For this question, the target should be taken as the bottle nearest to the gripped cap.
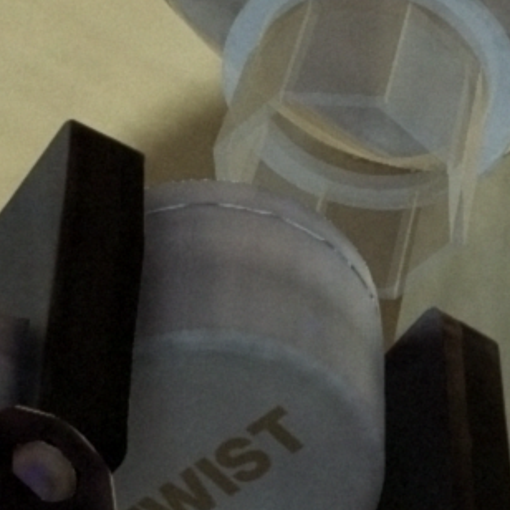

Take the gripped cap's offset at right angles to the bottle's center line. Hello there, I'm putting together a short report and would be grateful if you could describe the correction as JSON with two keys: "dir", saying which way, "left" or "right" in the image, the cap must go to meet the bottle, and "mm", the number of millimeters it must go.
{"dir": "right", "mm": 8.6}
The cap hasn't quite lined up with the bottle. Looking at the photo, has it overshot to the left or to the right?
It has overshot to the left.
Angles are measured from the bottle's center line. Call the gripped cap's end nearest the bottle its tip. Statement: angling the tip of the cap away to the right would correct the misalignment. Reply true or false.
true
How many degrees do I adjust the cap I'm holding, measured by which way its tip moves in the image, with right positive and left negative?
12°
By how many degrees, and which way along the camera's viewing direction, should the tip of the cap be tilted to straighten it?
6° toward the camera
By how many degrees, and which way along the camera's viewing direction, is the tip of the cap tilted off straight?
6° away from the camera
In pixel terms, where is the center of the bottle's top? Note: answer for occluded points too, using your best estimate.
(338, 198)
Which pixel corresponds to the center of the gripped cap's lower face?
(205, 325)
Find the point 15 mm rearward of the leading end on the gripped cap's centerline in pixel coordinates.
(206, 432)
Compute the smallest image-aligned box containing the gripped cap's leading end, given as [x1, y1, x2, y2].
[29, 179, 378, 459]
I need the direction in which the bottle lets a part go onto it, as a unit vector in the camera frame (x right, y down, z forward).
[0.21, -0.50, 0.84]
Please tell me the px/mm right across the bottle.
10.0
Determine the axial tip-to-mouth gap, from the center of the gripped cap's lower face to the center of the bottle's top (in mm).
22.6
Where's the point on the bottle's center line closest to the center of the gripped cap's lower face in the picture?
(297, 344)
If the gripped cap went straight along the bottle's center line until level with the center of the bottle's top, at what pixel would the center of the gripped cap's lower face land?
(253, 181)
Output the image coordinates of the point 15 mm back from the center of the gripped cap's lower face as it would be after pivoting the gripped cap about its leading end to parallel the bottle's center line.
(167, 437)
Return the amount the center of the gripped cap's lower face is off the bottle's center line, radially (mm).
8.7
